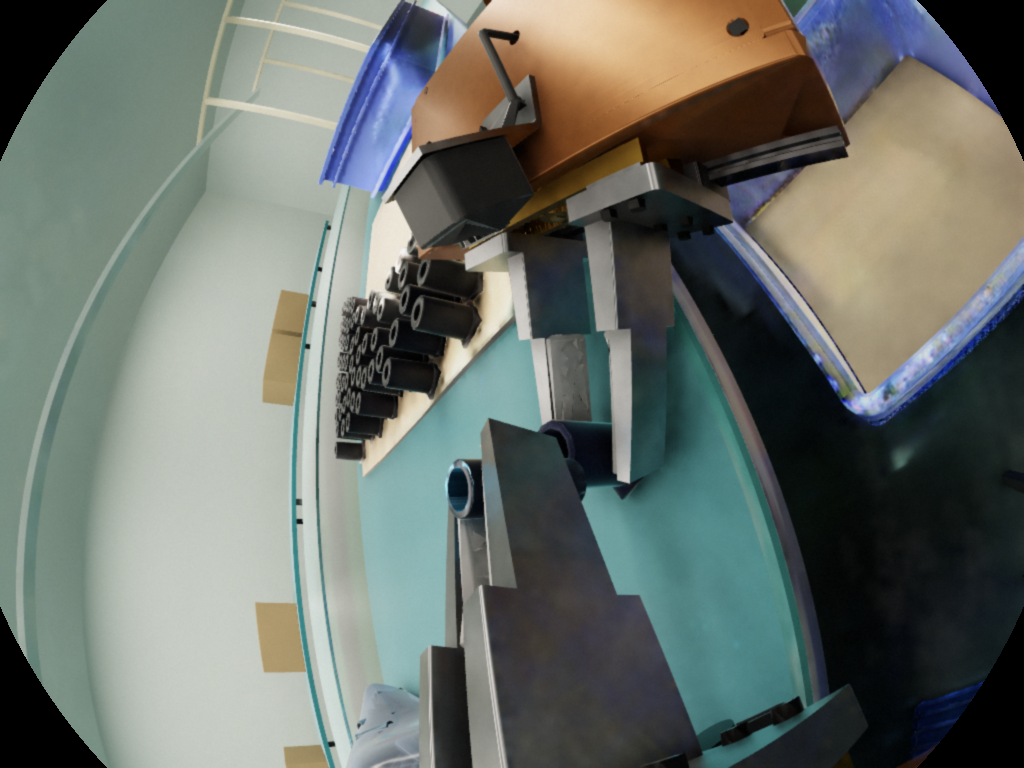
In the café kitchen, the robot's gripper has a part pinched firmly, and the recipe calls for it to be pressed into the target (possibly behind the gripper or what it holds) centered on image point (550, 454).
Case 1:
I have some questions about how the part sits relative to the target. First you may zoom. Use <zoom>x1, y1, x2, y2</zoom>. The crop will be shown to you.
<zoom>370, 330, 660, 620</zoom>
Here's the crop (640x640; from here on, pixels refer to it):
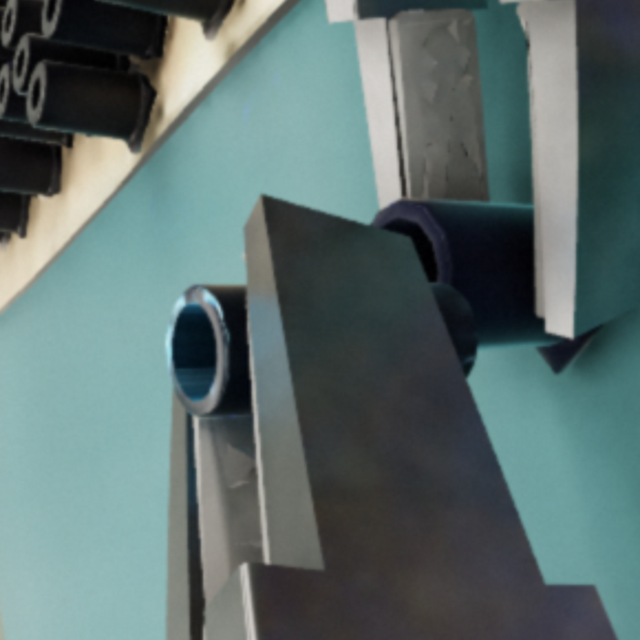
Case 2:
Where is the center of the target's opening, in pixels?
(398, 275)
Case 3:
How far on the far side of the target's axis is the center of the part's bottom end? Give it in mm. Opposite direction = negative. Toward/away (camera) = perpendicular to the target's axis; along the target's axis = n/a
-8.8
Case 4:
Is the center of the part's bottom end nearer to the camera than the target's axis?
Yes
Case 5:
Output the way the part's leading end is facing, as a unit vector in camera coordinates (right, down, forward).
[0.82, 0.11, 0.56]
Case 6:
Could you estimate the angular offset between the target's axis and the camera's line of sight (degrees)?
49.9°
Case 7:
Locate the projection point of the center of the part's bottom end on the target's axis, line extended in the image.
(391, 274)
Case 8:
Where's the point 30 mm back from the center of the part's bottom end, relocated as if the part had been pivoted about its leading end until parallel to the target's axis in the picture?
(201, 344)
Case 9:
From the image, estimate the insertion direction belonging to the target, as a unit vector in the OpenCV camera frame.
[0.82, 0.12, 0.55]
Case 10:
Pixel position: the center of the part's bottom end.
(441, 337)
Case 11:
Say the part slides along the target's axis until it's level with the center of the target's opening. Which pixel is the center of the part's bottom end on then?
(448, 337)
